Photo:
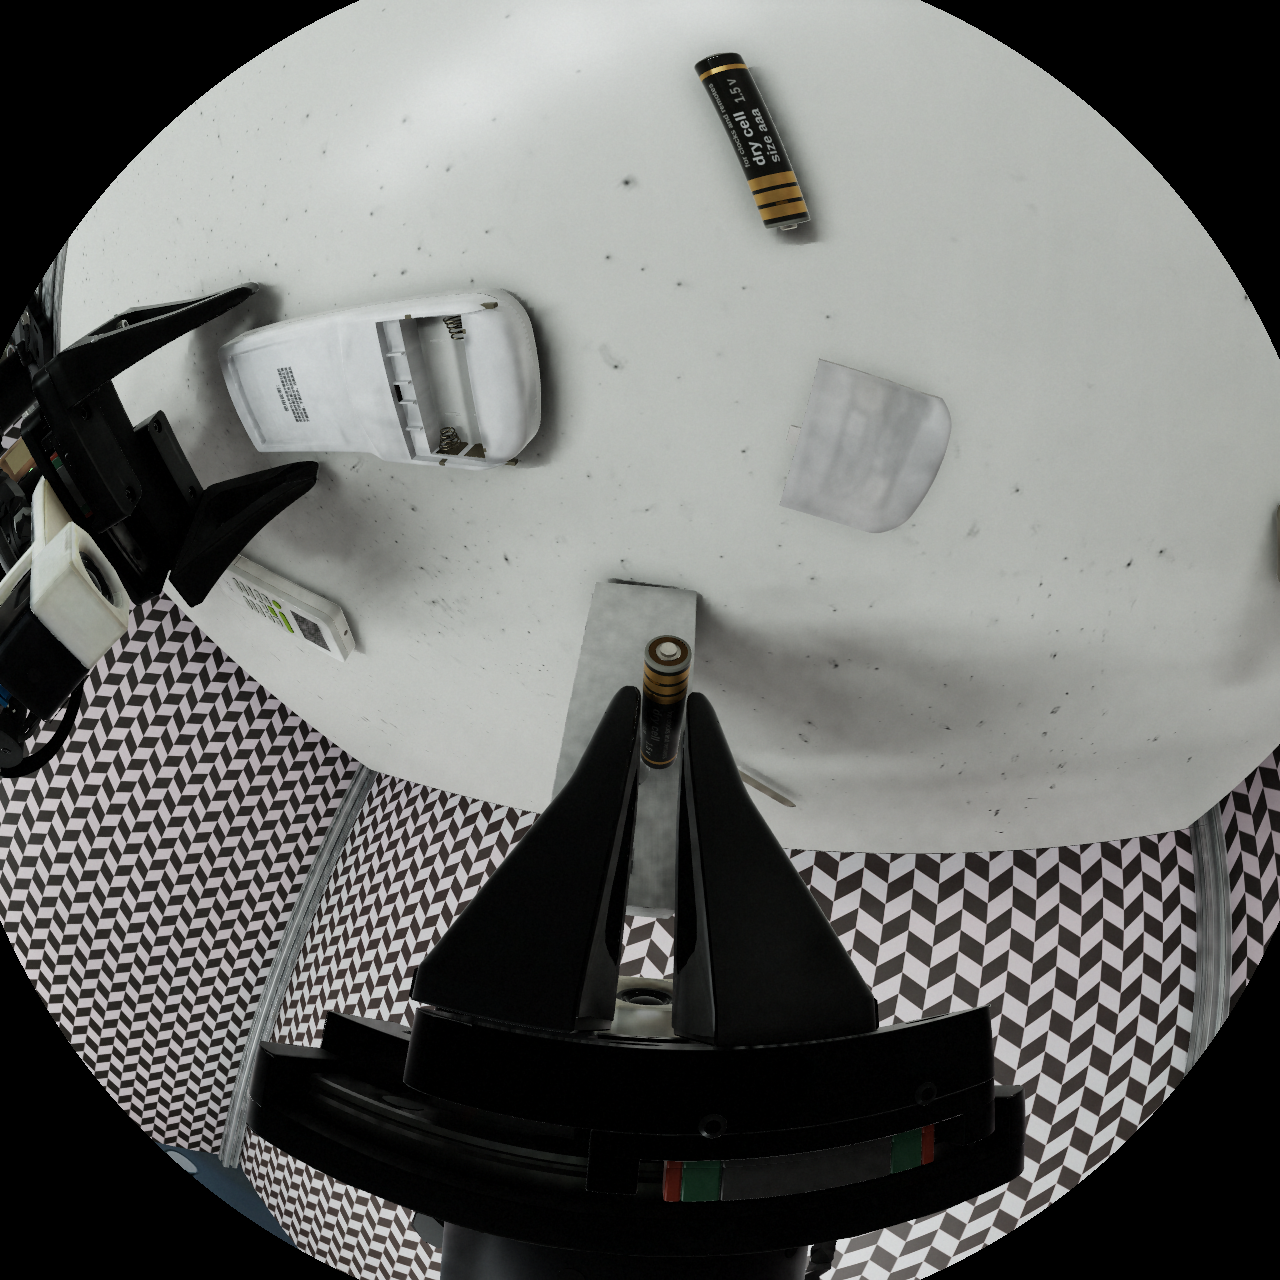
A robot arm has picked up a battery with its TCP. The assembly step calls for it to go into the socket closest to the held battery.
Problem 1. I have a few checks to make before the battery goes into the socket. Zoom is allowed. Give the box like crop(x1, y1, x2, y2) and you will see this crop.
crop(580, 650, 730, 800)
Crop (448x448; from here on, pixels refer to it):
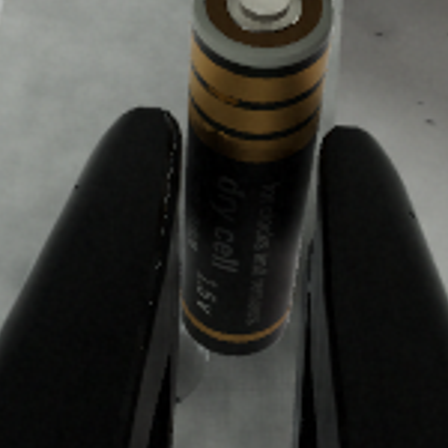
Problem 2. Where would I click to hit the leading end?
(234,315)
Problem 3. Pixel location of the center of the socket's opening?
(144,352)
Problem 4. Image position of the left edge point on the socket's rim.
(80,348)
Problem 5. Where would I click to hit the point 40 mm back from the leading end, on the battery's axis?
(261,27)
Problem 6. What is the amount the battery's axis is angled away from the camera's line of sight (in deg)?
31°
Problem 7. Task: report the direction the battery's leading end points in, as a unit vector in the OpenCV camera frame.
[-0.02, 0.70, 0.71]
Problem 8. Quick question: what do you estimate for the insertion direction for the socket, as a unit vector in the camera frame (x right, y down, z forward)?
[-0.02, 0.60, 0.80]
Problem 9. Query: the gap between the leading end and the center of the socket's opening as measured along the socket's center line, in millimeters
5.5 mm
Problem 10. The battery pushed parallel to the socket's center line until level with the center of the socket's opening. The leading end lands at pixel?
(231,337)
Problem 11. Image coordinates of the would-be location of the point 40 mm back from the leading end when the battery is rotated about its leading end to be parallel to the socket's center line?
(264,88)
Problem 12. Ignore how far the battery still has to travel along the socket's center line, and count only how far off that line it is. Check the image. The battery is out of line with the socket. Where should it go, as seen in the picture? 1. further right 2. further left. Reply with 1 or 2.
2
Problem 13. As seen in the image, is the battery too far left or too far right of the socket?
Too far right
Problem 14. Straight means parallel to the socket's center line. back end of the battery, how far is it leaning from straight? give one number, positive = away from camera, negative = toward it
+8°
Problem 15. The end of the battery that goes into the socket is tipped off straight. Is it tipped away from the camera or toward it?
toward
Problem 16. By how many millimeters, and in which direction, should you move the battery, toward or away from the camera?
2.2 mm toward the camera
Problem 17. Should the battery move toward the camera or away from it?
toward
